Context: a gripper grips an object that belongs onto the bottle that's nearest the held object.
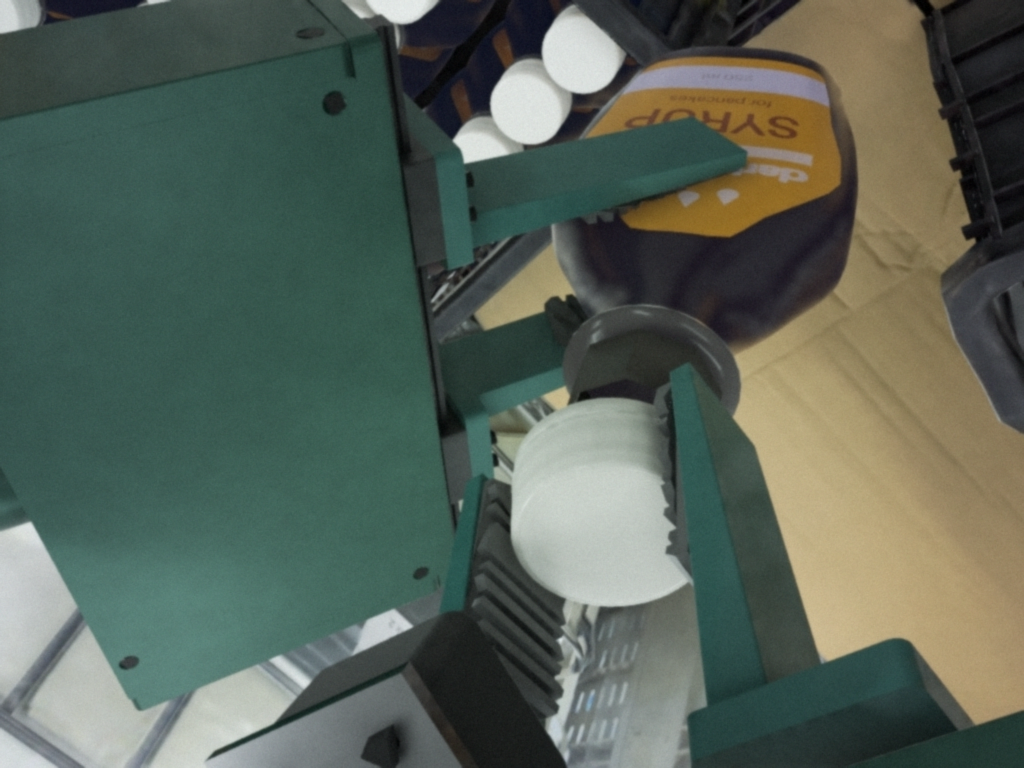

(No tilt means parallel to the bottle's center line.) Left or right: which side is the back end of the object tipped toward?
Right

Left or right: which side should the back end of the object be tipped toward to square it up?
Left

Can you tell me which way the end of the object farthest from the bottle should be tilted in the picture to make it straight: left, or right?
Left

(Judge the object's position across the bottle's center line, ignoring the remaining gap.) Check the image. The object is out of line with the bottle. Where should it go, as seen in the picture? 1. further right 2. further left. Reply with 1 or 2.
1

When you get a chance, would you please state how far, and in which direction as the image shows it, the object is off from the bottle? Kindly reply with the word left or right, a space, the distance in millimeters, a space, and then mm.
left 2 mm

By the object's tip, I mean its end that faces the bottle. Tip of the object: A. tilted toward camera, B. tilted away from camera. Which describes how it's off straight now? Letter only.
B
